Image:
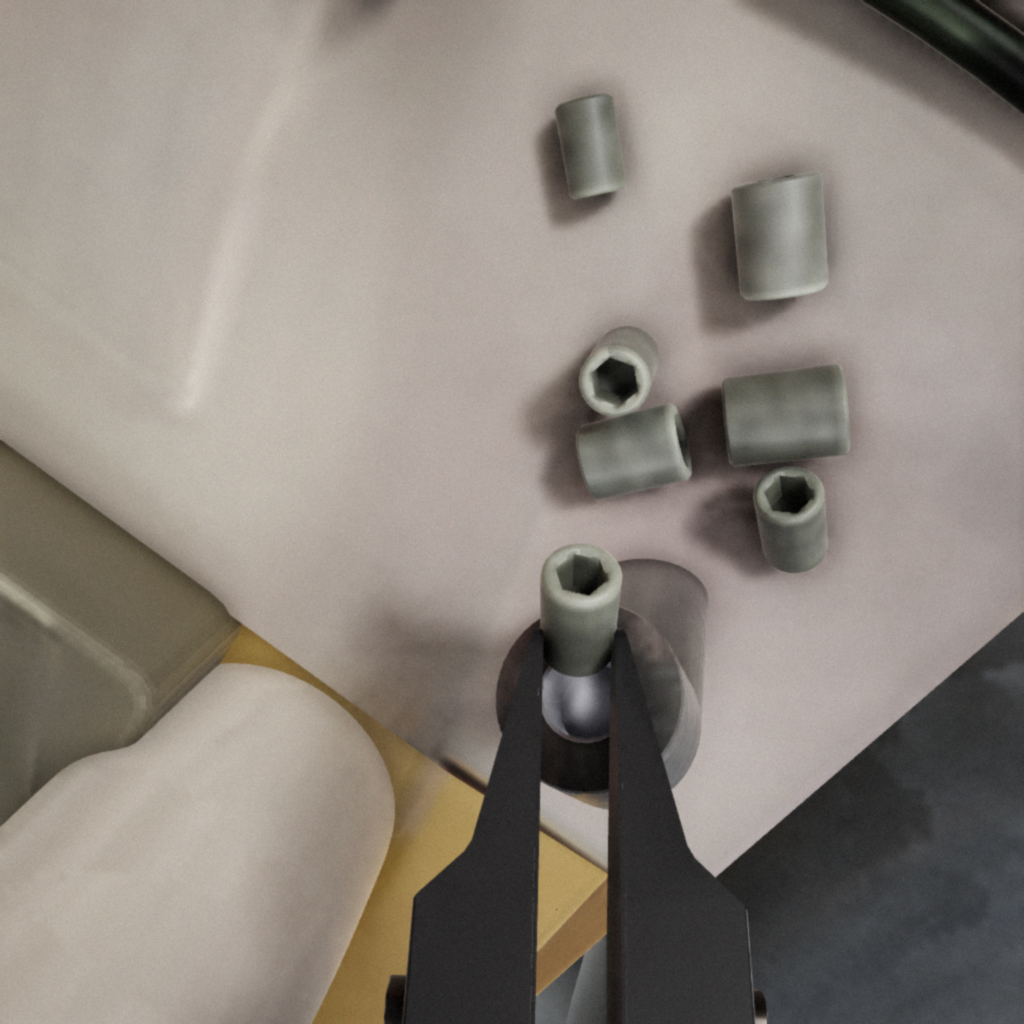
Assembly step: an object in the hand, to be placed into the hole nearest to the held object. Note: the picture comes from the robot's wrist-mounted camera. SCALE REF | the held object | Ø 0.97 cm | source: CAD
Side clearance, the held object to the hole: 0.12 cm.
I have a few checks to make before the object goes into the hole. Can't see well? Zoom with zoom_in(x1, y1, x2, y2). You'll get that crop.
zoom_in(430, 490, 710, 770)
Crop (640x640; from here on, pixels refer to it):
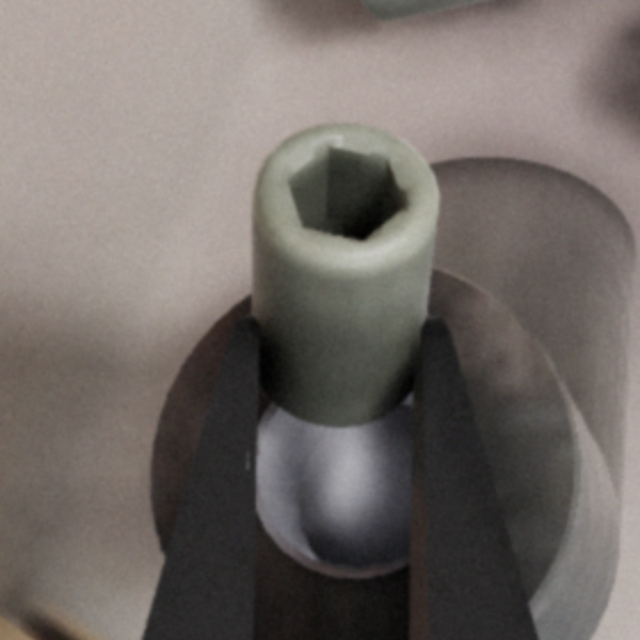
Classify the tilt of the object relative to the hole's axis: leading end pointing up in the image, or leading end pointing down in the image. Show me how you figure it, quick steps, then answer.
Leading end at [336, 360]
10 mm back along its center line: [341, 260]
If it were straight, that would be at [293, 313]
The difference has a component of 52.6 px up in the image
At about 17.75 px/mm, that's 52.6 / 17.75 = 3.0 mm
Its back end leans asin(3.0 / 10) = 17° that way, so its leading end points down in the image
Final answer: down
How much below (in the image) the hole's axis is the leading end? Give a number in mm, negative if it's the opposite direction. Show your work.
Leading end at [336, 360], hole at [356, 465]
Gap along the axis ≈ 6.6 mm
Pushed straight in, it lands at [361, 388]
Its miss has a component of 76.1 px up in the image
Scale that way ≈ 16.36 px/mm
Offset = 76.1 / 16.36 = 4.7 mm
Final answer: -4.7
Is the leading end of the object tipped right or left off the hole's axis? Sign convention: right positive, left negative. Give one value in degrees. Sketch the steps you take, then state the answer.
Leading end at [336, 360]
10 mm back along its center line: [341, 260]
If it were straight, that would be at [293, 313]
The difference has a component of 46.0 px right
At about 18.04 px/mm, that's 46.0 / 18.04 = 2.5 mm
Its back end leans asin(2.5 / 10) = 14° that way, so its leading end points left
Final answer: -14
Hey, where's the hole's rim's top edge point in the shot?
[353, 365]
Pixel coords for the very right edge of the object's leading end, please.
[421, 366]
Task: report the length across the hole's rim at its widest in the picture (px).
206
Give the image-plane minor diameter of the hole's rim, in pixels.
197
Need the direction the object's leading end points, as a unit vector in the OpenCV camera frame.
[0.02, 0.66, 0.75]
